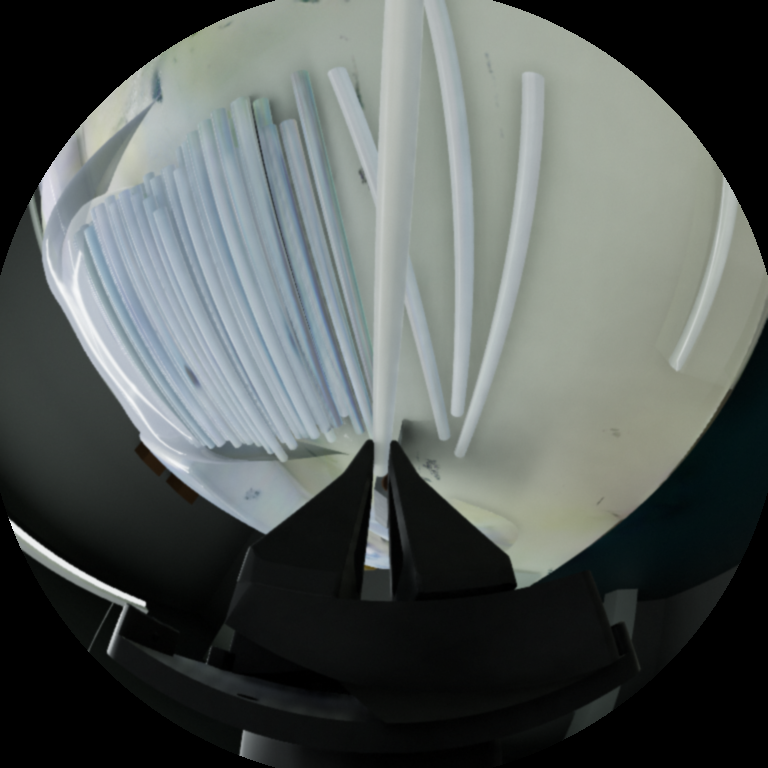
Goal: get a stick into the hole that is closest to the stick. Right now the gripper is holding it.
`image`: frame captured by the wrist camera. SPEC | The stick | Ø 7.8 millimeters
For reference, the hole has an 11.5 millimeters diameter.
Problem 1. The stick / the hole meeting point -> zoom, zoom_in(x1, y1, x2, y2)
zoom_in(330, 430, 430, 530)
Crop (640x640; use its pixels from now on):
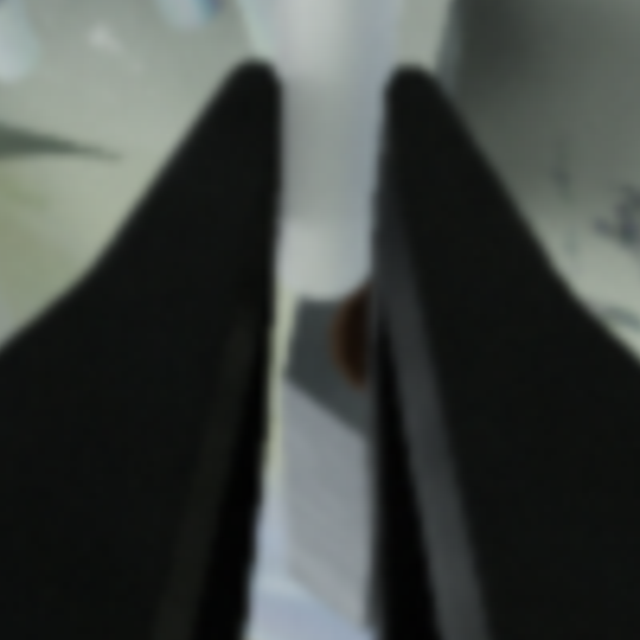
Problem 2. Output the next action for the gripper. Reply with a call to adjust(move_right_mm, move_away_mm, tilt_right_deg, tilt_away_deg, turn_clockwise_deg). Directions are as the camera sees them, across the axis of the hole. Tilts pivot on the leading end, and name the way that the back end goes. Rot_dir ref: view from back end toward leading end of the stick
adjust(6.8, 5.9, -1, 0, 0)
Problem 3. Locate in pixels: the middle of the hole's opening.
[400, 338]
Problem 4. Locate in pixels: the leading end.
[322, 257]
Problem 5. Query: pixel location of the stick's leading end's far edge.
[326, 213]
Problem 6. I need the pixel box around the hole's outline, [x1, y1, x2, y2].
[337, 283, 463, 395]
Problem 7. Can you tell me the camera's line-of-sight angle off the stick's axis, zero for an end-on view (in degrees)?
28°
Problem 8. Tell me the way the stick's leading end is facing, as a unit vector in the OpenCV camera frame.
[-0.04, 0.71, 0.70]
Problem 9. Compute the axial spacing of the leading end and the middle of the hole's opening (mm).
26.2 mm
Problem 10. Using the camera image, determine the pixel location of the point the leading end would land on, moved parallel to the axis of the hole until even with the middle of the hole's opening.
[320, 392]
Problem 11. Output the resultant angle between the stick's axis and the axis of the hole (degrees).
1°
